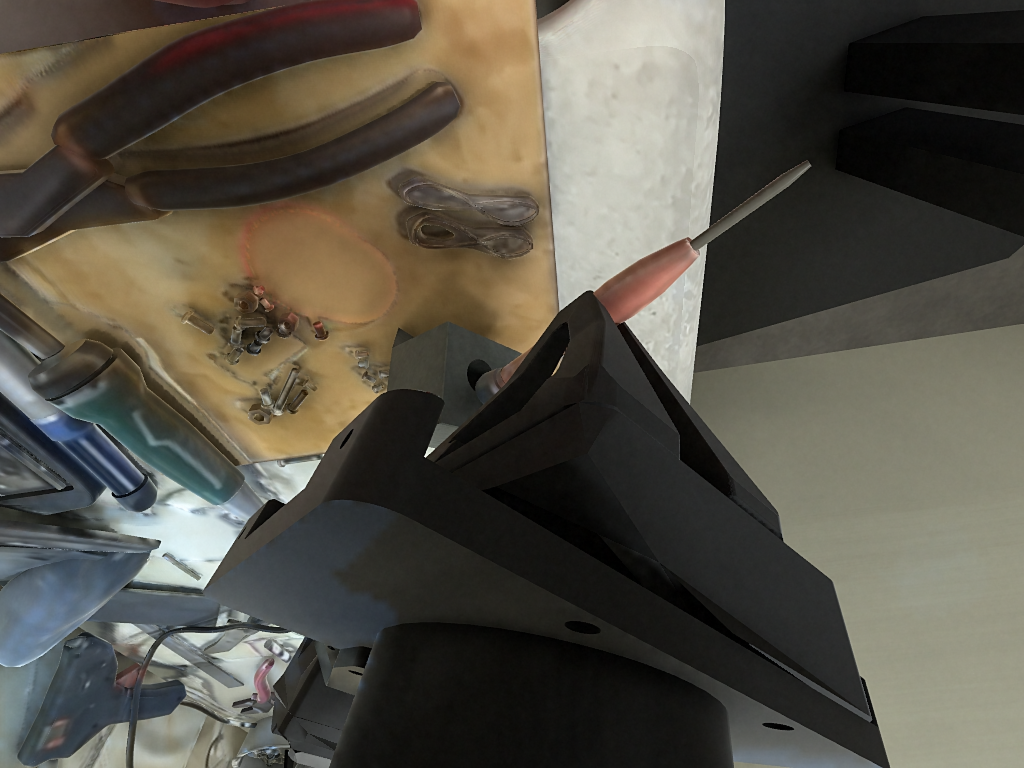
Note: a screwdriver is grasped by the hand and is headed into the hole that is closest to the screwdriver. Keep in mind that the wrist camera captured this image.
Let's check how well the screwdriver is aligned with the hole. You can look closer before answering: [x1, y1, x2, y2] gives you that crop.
[440, 330, 550, 440]
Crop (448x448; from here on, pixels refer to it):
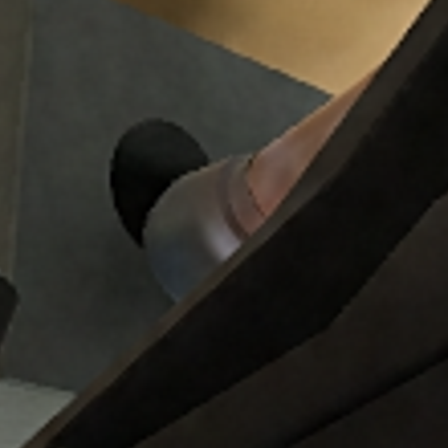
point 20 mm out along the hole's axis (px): [314, 143]
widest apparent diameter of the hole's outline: 147 px
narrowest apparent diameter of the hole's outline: 104 px
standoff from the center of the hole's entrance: 3.7 mm
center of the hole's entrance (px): [166, 190]
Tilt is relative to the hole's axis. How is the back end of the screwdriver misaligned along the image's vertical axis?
Tilted up
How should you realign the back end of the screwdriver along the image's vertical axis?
Tilt it down
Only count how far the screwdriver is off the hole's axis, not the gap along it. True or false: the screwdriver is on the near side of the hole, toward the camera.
True
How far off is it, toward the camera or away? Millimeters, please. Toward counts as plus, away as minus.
+3.6 mm
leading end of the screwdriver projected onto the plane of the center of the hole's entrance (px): [163, 270]
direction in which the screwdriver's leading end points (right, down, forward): [-0.61, 0.43, 0.67]
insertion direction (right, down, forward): [-0.72, 0.21, 0.67]
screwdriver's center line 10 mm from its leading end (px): [251, 218]
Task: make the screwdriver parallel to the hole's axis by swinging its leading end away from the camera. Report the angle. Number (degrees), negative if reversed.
-1.3
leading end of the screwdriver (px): [188, 263]
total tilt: 14.0 deg
